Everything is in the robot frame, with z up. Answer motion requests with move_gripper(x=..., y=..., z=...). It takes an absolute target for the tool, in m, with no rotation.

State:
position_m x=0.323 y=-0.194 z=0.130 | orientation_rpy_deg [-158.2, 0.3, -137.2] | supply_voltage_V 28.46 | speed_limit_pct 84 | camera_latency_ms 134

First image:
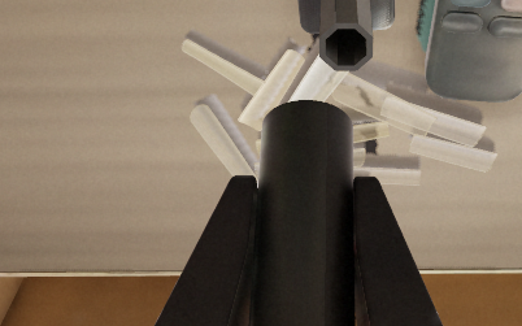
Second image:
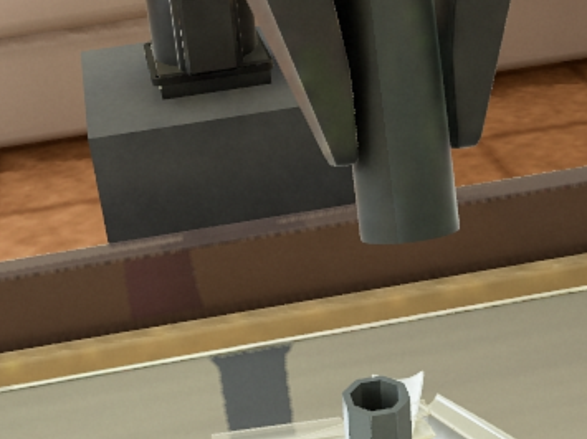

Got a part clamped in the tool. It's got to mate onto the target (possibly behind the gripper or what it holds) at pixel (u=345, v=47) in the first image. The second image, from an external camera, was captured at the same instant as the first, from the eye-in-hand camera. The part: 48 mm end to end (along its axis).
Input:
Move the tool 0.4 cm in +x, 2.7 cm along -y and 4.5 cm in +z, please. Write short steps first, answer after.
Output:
Now at x=0.323 y=-0.194 z=0.130
Move by x=0.004 y=-0.027 z=0.045
x: 0.323 + 0.004 = 0.327
y: -0.194 - 0.027 = -0.221
z: 0.130 + 0.045 = 0.175
Answer: move_gripper(x=0.327, y=-0.221, z=0.175)

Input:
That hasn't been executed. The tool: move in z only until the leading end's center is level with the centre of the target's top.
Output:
move_gripper(x=0.323, y=-0.194, z=0.097)

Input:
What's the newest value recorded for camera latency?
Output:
134 ms
